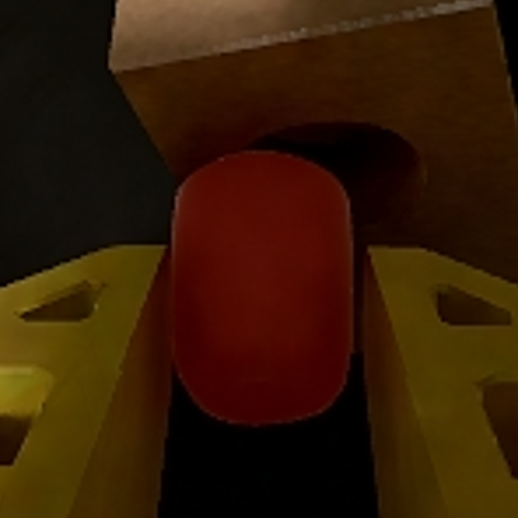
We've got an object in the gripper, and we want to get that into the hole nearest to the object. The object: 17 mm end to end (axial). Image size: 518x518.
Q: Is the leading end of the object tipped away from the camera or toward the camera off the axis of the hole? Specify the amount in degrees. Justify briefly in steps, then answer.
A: If it were straight, the object would be seen about 60° from end-on
It's seen about 55° from end-on
Its rear end leans 60 - 55 = 5° toward the camera, so its leading end points away from the camera
Final answer: Away, 5 degrees
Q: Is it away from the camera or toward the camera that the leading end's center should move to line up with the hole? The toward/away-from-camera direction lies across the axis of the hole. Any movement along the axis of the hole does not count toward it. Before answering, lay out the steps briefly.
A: Leading end at (262, 203), hole at (328, 179)
Gap along the axis ≈ 3.4 mm
Pushed straight in, it lands at (262, 169)
Its miss has a component of 11.0 px toward the camera
Scale that way ≈ 5.86 px/mm
Offset = 11.0 / 5.86 = 1.9 mm
Final answer: Away
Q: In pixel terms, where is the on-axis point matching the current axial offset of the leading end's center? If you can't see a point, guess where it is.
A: (330, 213)
